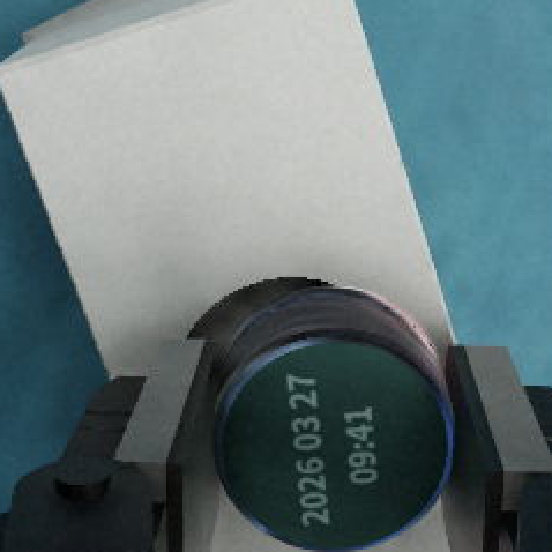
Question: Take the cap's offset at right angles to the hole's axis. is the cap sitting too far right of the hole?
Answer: yes
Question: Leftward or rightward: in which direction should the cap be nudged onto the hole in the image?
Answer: Leftward
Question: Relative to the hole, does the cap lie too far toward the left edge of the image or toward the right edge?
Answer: It lies too far toward the right edge.
